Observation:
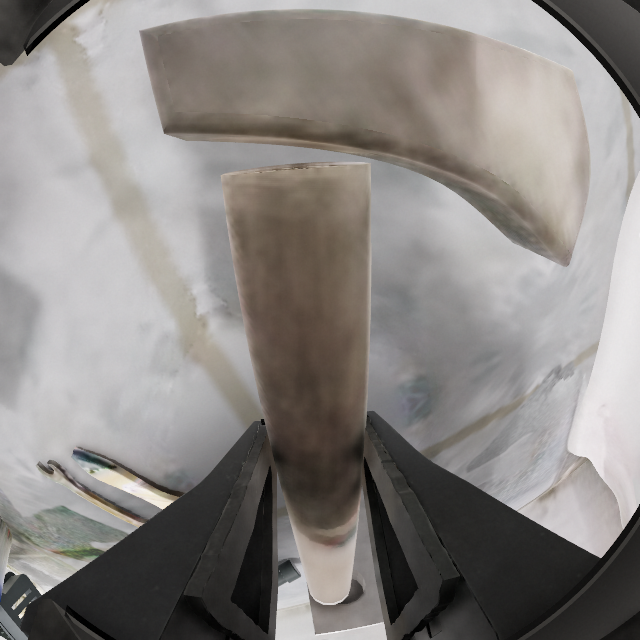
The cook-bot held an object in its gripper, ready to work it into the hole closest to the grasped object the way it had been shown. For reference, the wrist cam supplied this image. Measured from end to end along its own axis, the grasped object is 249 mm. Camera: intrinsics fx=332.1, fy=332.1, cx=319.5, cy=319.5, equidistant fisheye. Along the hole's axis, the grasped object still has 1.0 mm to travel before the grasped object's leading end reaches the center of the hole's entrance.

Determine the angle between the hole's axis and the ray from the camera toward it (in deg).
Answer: 15

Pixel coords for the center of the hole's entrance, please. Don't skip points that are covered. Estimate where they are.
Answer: [343, 585]

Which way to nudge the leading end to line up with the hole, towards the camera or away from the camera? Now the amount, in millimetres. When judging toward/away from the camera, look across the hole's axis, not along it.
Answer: 0.7 mm away

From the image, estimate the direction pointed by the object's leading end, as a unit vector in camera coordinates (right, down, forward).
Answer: [0.07, 0.87, 0.48]

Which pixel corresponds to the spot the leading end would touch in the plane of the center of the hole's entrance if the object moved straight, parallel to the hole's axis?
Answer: [329, 587]

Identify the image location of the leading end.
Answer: [329, 587]

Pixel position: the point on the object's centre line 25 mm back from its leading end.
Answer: [327, 577]

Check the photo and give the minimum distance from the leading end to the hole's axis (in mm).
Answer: 8.9
